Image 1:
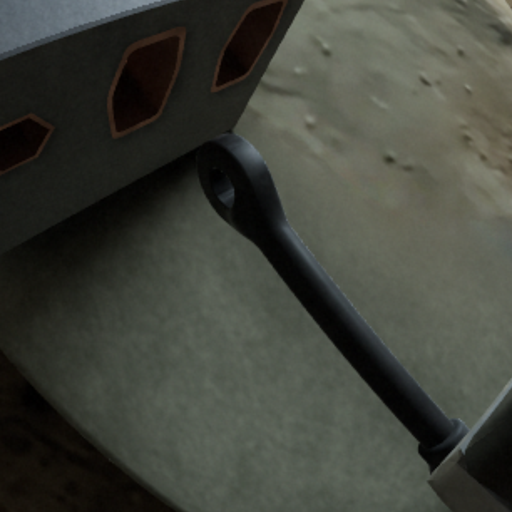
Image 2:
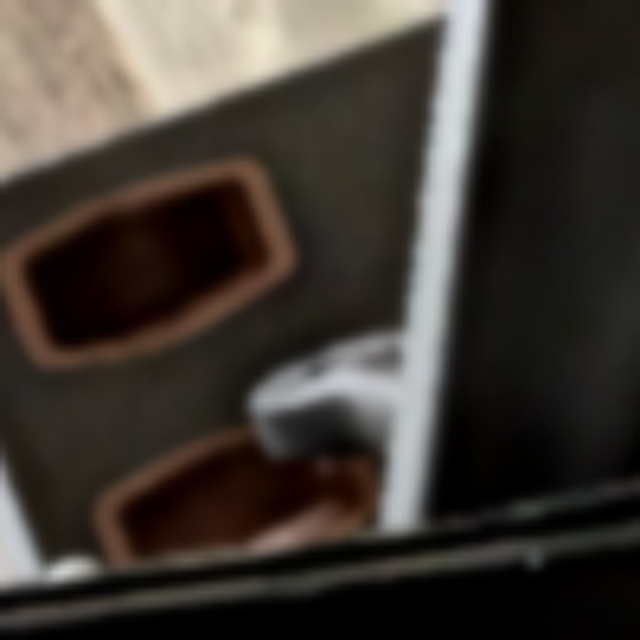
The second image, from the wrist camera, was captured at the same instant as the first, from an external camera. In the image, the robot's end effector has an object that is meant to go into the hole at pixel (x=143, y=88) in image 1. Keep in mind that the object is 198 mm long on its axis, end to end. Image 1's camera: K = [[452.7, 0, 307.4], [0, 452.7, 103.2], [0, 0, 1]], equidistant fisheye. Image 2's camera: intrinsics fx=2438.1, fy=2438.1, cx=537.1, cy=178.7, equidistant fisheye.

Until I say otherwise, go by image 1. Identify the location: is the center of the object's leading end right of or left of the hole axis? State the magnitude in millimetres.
Right, 3.6 mm

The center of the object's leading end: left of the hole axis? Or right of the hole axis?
Right

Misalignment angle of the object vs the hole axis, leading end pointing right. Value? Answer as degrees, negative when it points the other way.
+3

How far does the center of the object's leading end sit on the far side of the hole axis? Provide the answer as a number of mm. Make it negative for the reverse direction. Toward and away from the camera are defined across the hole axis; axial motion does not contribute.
+12.9

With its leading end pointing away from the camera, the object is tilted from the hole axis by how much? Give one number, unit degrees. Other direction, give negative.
-1
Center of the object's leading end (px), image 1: [208, 143]
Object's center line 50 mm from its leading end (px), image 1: [363, 348]
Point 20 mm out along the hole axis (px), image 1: [208, 176]
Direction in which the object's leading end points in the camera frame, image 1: [-0.60, -0.77, 0.22]
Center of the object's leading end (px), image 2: [325, 386]
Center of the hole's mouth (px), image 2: [242, 509]
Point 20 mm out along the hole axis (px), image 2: [289, 526]
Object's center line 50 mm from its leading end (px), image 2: [529, 419]
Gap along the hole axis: 11.5 mm
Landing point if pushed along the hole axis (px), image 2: [296, 383]
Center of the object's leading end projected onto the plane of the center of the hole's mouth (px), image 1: [175, 100]
